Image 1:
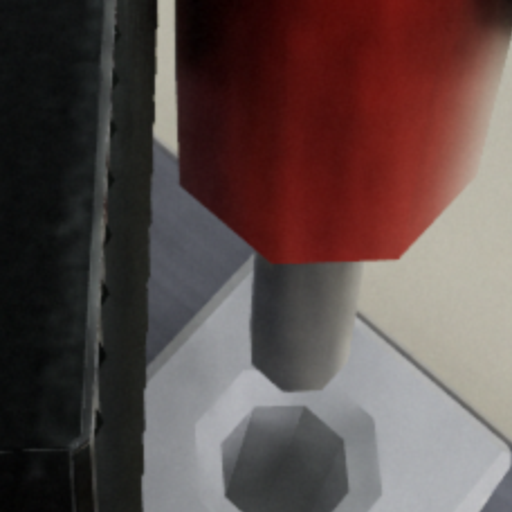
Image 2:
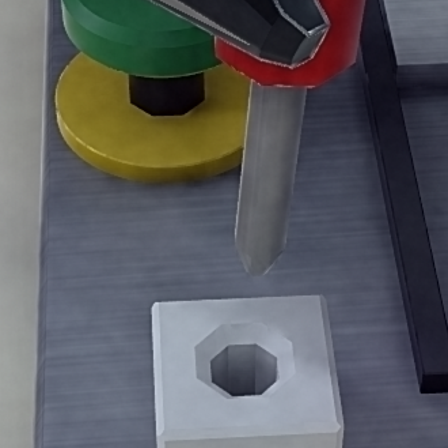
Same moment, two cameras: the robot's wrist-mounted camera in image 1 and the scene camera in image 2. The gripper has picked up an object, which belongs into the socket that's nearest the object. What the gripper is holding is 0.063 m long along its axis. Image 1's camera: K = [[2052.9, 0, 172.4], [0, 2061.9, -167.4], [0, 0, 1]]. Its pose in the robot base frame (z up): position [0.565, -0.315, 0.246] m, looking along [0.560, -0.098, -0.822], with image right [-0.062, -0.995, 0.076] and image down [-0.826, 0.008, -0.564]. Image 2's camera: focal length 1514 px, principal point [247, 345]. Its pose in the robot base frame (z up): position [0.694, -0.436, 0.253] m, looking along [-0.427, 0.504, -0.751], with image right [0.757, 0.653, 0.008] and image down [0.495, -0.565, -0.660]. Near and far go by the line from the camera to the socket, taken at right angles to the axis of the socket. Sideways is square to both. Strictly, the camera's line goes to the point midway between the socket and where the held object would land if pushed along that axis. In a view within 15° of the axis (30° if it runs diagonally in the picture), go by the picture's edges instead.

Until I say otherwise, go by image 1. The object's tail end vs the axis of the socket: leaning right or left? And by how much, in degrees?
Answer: Left, 5°

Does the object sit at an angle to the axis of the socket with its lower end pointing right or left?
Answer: Right

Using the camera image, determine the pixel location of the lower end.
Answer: [295, 374]

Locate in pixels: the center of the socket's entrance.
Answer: [287, 458]

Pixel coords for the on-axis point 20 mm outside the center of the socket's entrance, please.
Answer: [326, 358]

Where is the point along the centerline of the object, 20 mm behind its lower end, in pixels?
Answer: [310, 241]

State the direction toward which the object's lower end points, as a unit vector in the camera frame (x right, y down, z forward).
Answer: [0.01, 0.59, 0.81]

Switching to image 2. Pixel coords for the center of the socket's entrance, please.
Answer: [244, 359]

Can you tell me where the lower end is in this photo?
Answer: [256, 270]

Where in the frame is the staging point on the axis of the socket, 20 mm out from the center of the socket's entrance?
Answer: [246, 252]

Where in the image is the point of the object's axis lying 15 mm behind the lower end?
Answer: [267, 177]

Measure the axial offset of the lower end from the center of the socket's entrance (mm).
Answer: 16.1 mm

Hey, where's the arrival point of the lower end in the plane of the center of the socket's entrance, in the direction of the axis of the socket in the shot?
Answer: [254, 355]

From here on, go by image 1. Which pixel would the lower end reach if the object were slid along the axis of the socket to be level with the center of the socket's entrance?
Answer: [266, 452]

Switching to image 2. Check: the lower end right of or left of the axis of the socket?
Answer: Right

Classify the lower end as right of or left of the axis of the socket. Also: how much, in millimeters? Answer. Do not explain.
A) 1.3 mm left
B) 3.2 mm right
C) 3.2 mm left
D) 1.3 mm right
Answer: D
